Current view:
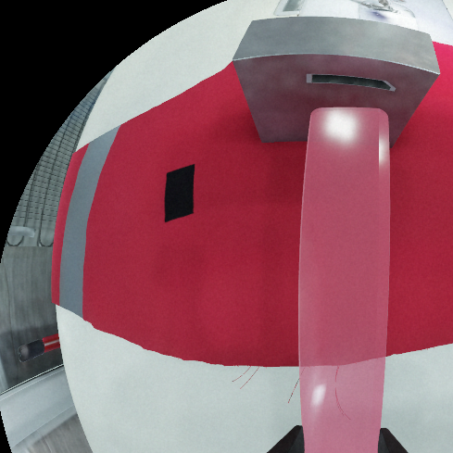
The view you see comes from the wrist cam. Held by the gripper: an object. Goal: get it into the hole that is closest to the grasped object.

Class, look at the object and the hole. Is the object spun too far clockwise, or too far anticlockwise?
anticlockwise

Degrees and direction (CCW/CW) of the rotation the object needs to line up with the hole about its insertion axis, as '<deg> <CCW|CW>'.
8 CW

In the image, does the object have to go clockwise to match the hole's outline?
Yes.

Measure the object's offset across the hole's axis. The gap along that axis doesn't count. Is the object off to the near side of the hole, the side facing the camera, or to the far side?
far
